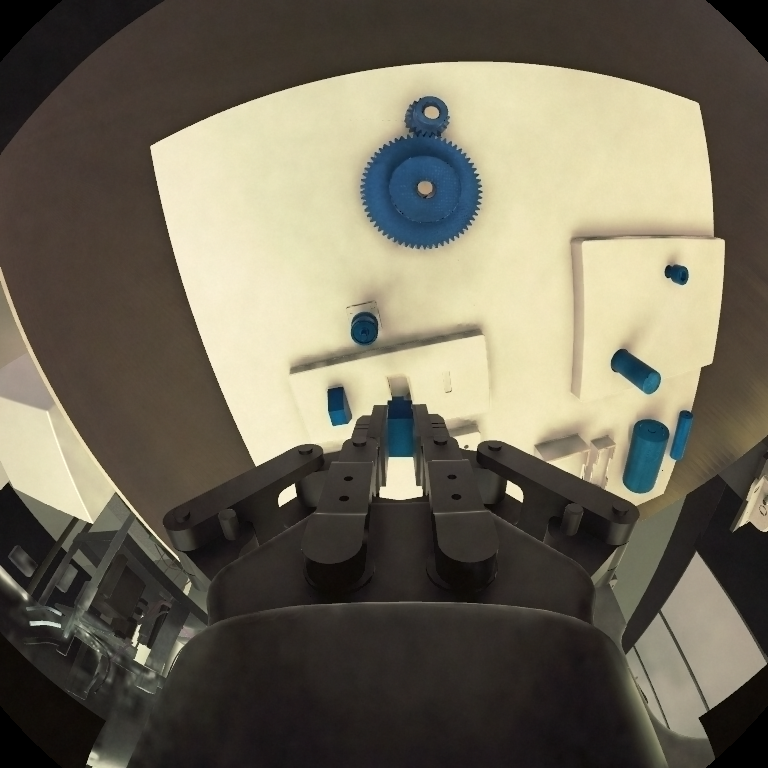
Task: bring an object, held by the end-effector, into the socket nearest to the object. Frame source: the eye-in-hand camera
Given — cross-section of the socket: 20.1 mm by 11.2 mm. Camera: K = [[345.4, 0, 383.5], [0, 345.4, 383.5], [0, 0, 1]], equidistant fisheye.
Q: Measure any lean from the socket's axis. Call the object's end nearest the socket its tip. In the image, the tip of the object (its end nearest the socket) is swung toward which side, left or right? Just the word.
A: right
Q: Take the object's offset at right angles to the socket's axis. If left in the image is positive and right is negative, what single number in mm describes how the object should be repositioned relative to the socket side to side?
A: -1.9 mm
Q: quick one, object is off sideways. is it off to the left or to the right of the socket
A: to the left
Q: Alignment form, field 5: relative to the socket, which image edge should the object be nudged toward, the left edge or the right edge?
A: Right edge
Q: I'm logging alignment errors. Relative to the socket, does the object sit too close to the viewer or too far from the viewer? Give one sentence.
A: It sits too close to the viewer.
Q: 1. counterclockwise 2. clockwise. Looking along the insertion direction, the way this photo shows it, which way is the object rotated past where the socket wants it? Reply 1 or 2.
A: 2
